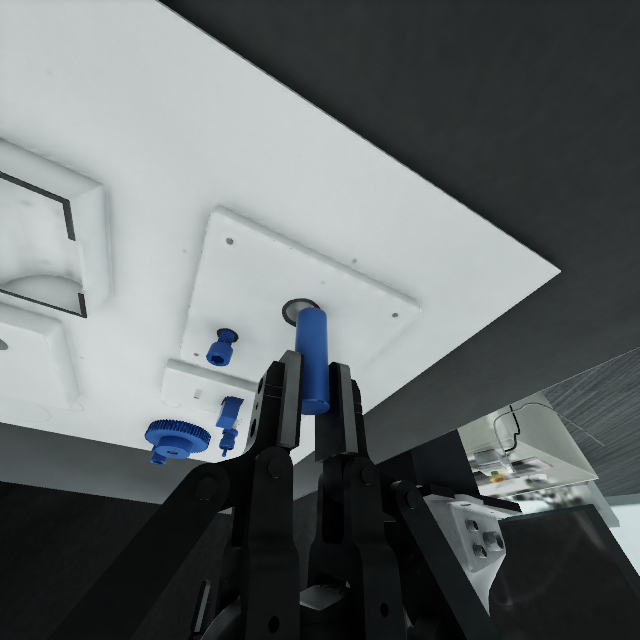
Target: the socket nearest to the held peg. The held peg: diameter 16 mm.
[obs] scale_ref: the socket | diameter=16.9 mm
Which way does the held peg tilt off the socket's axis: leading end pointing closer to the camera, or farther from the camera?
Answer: closer
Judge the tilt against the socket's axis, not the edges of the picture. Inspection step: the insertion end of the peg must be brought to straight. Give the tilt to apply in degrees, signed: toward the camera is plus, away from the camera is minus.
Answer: -5°
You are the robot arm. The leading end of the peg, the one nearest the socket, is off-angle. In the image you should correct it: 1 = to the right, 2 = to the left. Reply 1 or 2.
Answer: 1
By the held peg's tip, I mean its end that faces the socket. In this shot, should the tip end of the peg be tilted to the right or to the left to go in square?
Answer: It should be tilted to the right.
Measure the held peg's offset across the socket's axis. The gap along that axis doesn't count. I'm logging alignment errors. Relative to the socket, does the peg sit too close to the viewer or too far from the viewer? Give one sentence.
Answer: It sits too close to the viewer.
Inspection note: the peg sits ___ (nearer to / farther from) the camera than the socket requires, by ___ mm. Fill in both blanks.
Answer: Nearer to, 2.0 mm
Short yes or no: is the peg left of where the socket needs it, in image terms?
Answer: No
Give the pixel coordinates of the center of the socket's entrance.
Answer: (301, 313)
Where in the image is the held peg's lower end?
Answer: (312, 316)
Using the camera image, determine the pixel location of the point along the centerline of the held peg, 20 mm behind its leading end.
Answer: (311, 348)
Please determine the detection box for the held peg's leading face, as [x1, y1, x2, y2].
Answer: [297, 306, 326, 326]
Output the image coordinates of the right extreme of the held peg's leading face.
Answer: (326, 317)
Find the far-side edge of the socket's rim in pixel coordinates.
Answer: (300, 324)
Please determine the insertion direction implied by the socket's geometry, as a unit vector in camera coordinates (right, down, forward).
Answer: [0.03, -0.69, 0.73]
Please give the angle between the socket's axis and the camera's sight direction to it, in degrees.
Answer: 42
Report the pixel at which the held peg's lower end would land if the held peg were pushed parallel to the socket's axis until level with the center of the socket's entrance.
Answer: (312, 312)
